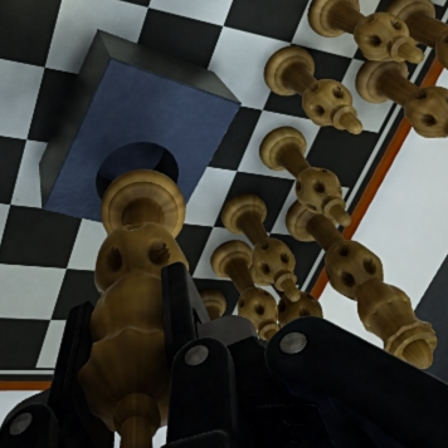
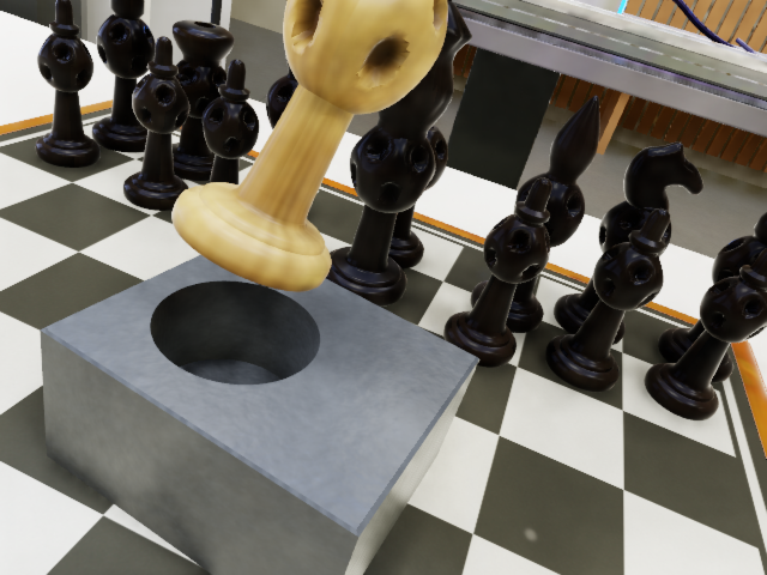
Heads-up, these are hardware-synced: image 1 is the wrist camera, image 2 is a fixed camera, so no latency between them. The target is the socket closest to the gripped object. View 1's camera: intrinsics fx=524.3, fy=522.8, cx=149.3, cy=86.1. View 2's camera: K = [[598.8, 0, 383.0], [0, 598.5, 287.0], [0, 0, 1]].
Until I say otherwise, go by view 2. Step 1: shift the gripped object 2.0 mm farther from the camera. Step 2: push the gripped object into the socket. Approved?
No. That move goes the wrong way. Tilt the gripped object's tail end 15° left and 11° closer to the camera, pivoting on its leading end. Move the gripped object 2.0 mm closer to the camera. Then push it straight in.
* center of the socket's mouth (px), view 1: (137, 178)
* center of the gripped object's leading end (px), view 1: (143, 207)
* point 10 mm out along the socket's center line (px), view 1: (142, 191)
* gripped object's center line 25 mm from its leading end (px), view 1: (142, 235)
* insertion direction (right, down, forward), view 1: [-0.22, -0.40, 0.89]
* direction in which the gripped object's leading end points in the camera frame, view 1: [0.00, -0.19, 0.98]
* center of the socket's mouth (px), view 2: (238, 327)
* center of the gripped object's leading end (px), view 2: (248, 249)
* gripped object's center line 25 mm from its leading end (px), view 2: (298, 146)
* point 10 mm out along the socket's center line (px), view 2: (244, 292)
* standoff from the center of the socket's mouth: 20.0 mm
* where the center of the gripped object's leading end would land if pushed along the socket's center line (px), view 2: (237, 322)
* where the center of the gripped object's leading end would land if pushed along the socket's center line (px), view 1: (133, 180)
